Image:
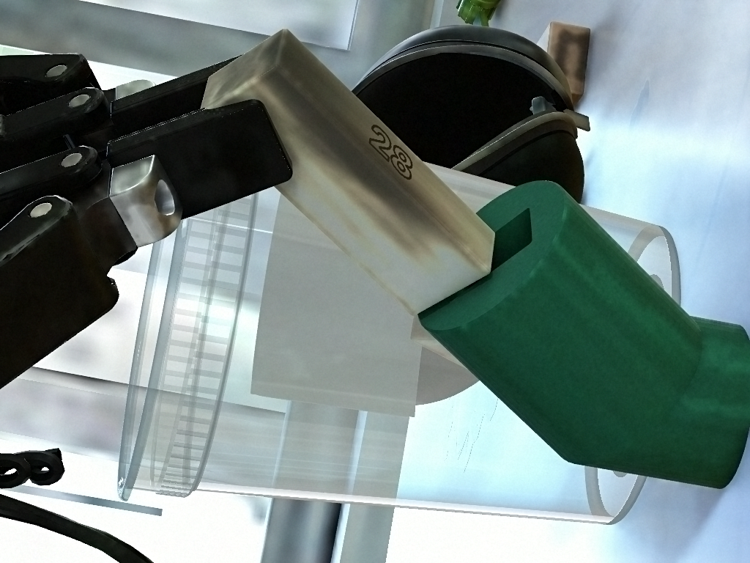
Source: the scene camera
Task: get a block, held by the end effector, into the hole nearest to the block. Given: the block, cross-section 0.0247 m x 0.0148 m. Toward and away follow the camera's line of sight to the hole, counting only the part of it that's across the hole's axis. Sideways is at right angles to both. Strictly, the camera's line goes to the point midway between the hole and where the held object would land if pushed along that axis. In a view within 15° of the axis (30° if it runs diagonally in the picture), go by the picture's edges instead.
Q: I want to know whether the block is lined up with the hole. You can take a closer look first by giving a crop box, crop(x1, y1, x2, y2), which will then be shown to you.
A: crop(190, 40, 630, 480)
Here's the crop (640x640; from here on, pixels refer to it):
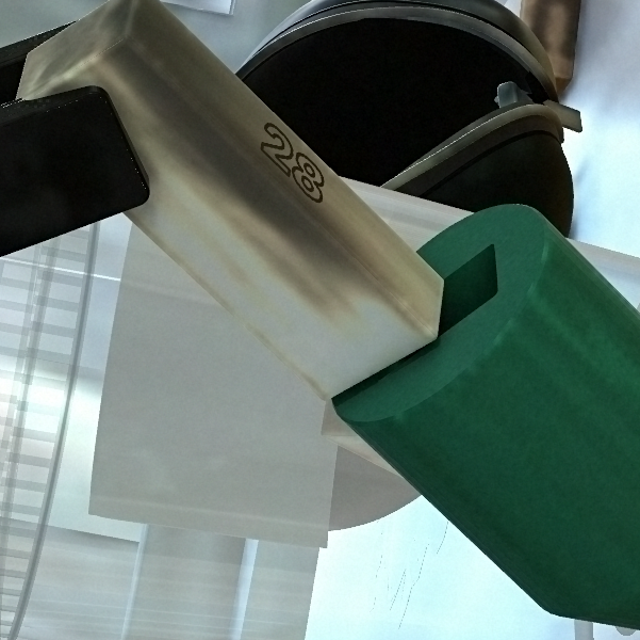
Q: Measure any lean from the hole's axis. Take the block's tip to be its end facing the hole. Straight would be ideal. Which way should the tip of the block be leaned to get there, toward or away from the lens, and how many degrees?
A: Toward the lens, 3.0°
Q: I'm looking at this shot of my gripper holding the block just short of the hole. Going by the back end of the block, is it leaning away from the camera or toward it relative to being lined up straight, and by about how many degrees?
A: Toward the camera, 3.0°
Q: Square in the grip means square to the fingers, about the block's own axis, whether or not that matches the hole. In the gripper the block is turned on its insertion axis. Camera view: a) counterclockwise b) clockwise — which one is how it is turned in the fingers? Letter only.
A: b
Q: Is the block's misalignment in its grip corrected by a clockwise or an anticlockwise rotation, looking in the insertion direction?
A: Anticlockwise
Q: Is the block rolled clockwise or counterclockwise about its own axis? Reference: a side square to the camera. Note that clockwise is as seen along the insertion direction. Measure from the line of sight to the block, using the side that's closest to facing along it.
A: Clockwise
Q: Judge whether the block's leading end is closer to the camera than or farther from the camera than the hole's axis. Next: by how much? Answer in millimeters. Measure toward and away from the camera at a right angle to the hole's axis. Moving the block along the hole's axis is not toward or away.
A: Farther, 2 mm
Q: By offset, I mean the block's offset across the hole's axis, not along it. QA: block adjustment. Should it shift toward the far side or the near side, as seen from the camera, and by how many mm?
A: Near side, 2 mm
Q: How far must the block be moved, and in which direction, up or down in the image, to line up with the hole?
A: 9 mm up
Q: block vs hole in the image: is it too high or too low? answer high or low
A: low
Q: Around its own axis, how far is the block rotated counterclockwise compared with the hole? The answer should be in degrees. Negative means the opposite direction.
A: -10.5
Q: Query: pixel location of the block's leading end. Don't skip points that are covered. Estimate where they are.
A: (385, 342)
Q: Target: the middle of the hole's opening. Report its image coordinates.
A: (436, 311)
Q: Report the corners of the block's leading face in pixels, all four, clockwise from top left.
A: (332, 344), (446, 279), (439, 339), (323, 404)
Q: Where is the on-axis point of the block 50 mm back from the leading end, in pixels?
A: (182, 147)
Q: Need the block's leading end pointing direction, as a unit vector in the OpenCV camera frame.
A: [0.65, 0.61, 0.45]
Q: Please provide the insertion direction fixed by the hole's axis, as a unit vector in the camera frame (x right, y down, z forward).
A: [0.67, 0.63, 0.40]
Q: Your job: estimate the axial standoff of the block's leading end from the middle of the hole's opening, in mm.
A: 2 mm
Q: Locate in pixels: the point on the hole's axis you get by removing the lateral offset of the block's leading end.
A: (428, 304)
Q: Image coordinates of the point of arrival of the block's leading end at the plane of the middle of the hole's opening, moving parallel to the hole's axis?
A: (392, 349)
